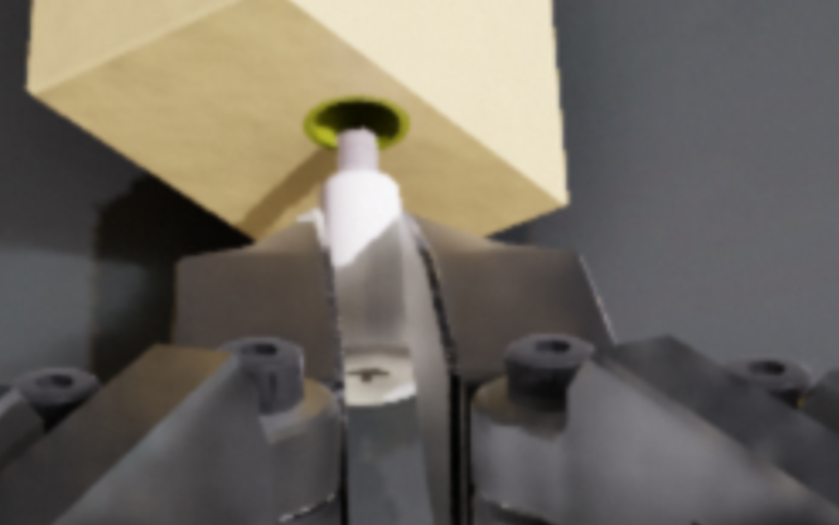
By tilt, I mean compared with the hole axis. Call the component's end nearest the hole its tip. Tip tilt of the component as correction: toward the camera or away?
As correction, the tip should be tilted 4.9° away from the camera.
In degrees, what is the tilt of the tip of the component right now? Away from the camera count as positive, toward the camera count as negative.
-4.9°
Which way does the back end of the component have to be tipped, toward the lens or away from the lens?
Toward the lens
